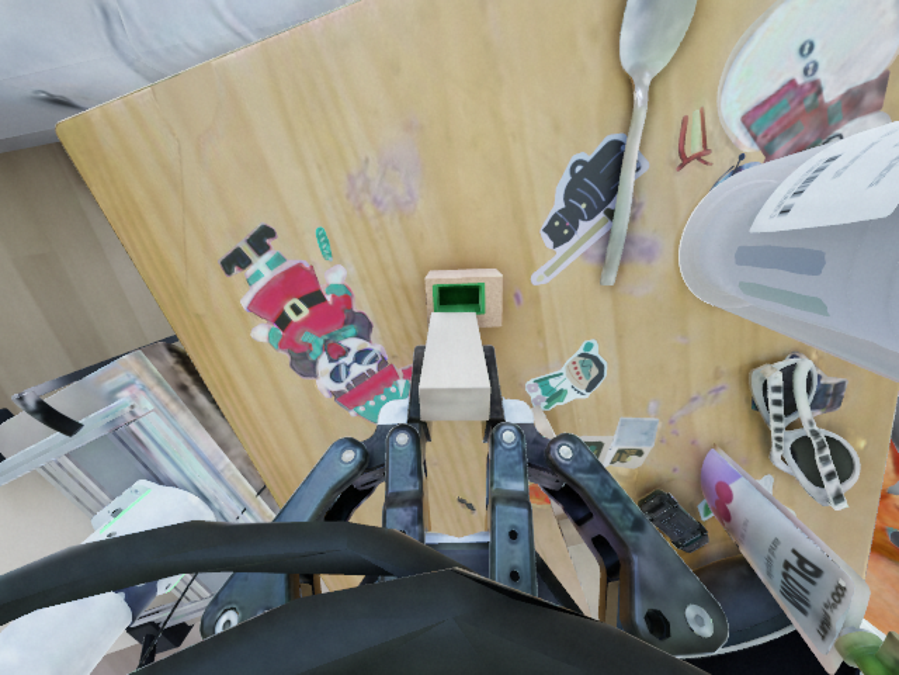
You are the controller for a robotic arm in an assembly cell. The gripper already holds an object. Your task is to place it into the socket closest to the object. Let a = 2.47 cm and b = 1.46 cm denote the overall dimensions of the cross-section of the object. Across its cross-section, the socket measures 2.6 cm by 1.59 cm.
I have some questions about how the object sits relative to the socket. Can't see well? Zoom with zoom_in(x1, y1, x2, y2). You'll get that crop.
zoom_in(350, 280, 540, 470)
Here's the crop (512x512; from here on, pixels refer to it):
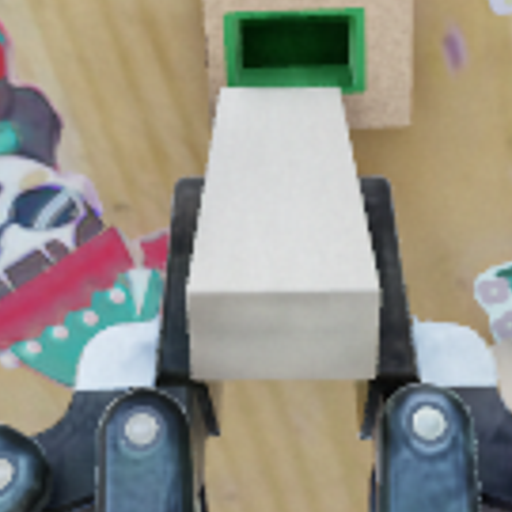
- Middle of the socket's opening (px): [295, 53]
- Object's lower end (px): [279, 119]
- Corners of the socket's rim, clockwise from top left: [232, 18], [355, 14], [356, 87], [236, 91]
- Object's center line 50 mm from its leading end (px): [282, 238]
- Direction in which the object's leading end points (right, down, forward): [0.00, -0.41, 0.91]
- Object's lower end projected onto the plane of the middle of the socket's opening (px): [280, 109]
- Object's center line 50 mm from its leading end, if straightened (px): [276, 210]
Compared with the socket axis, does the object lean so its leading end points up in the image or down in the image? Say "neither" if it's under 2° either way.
Up
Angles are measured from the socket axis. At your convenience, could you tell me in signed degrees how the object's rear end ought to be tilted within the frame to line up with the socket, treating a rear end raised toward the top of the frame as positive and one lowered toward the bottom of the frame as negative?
+6°
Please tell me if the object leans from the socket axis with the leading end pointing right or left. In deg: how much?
Left, 1°
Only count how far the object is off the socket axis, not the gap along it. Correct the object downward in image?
No
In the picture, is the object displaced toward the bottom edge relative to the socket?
Yes
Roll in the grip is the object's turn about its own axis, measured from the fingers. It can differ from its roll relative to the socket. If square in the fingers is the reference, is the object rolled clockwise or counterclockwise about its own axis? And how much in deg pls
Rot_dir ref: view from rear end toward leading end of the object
Clockwise, 1°
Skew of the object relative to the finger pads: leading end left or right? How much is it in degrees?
0°
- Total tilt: 6°
